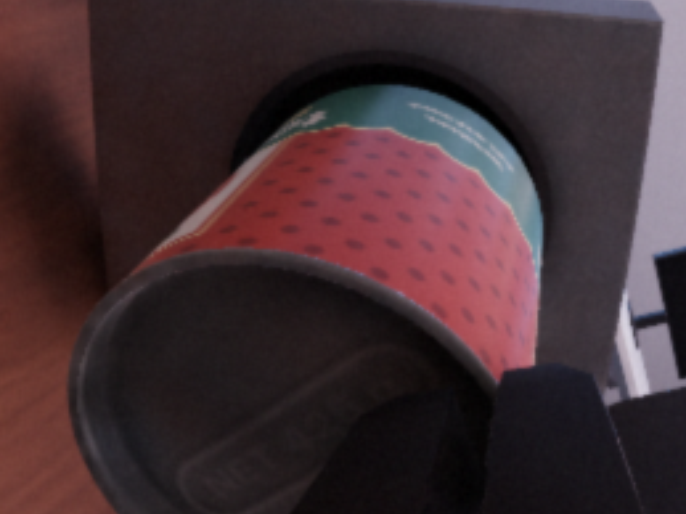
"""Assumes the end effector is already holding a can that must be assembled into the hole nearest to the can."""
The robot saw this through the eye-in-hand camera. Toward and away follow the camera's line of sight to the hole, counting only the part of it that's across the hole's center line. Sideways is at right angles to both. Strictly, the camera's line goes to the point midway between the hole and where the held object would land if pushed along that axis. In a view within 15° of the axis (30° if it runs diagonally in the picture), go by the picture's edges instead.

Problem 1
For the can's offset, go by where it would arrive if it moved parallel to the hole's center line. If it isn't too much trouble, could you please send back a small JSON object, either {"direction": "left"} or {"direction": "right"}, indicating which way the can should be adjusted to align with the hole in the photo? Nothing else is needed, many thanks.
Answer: {"direction": "left"}
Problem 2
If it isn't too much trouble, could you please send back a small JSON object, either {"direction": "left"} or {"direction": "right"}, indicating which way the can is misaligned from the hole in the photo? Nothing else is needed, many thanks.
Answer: {"direction": "right"}
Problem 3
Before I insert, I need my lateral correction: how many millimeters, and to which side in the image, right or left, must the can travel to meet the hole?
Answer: 2.8 mm, left
